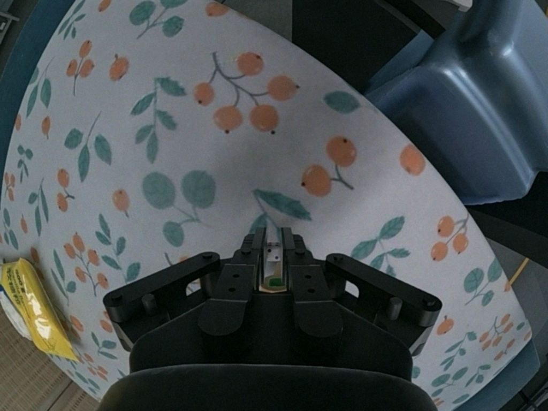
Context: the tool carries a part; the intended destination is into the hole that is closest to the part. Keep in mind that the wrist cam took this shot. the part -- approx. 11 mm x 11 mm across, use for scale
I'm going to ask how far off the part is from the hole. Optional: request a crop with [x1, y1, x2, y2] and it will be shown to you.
[240, 220, 340, 320]
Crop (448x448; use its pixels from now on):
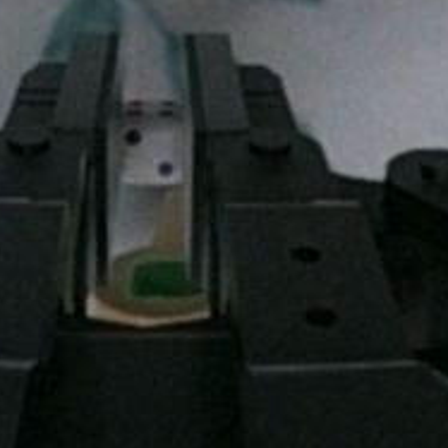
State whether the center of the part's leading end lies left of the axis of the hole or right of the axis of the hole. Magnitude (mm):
Left, 1.5 mm
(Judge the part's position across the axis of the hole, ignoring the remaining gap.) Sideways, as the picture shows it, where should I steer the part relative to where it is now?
Further right
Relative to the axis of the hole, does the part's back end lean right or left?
Right
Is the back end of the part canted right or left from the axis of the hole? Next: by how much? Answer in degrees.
Right, 4.7°
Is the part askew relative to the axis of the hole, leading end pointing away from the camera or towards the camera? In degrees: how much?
Towards, 3.3°
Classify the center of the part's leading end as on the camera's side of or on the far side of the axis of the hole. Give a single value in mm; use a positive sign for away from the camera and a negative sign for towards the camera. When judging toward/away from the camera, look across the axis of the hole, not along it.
+4.8
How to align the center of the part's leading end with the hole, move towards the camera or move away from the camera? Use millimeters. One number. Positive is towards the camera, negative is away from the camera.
+4.8
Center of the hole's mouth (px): (169, 278)
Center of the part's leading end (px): (150, 175)
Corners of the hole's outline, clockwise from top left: (134, 261), (207, 259), (205, 296), (128, 298)
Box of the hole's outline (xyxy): [128, 259, 207, 298]
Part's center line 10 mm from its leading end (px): (151, 113)
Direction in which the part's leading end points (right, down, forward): [-0.01, 0.99, 0.13]
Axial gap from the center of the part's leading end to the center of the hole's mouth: 15.8 mm
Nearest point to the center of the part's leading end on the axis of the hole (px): (161, 187)
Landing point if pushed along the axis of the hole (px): (158, 264)
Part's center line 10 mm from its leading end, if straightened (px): (145, 115)
